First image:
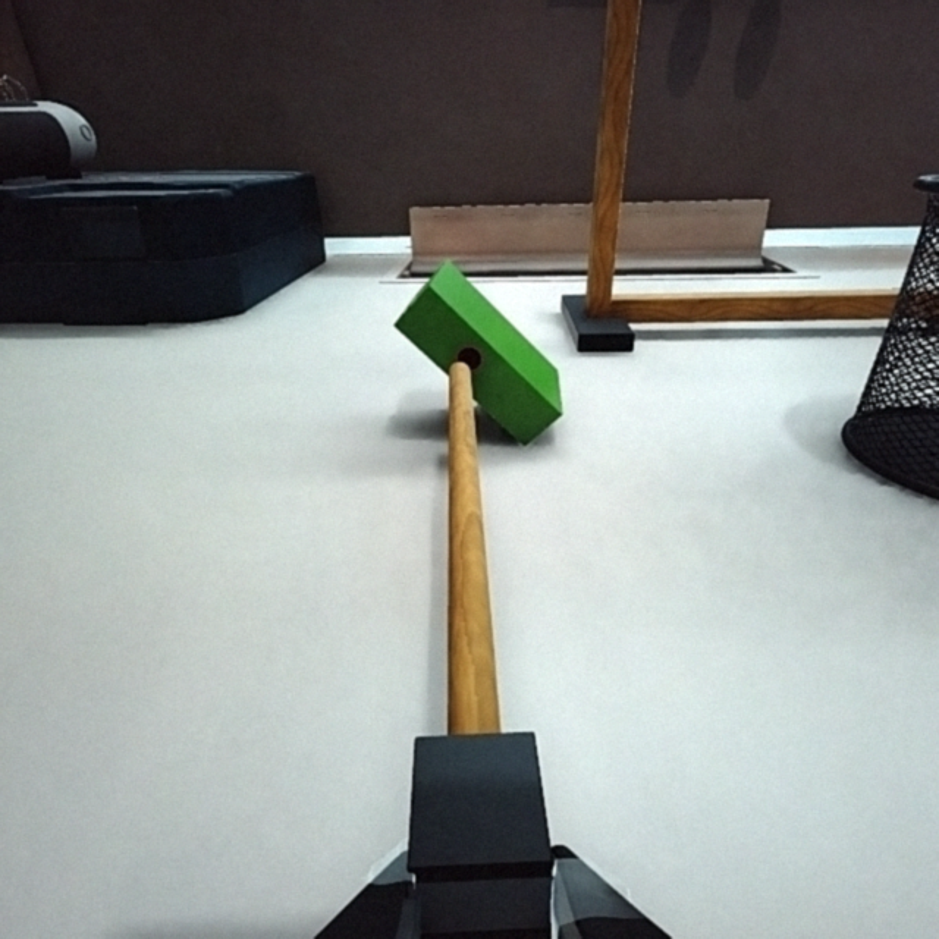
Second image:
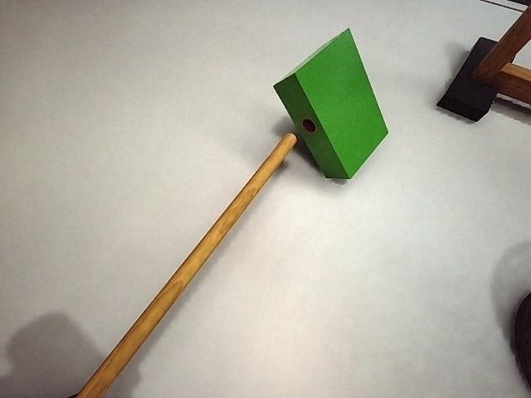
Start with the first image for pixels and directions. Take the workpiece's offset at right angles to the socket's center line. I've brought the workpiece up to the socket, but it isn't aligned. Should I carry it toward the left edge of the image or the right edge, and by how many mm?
The right edge, 2.4 mm

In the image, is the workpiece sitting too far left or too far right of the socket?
Left

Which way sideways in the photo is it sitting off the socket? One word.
left

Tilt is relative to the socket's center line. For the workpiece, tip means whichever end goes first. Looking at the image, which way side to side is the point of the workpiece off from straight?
Left

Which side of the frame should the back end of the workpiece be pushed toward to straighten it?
Left

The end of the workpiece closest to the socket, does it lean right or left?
It leans left.
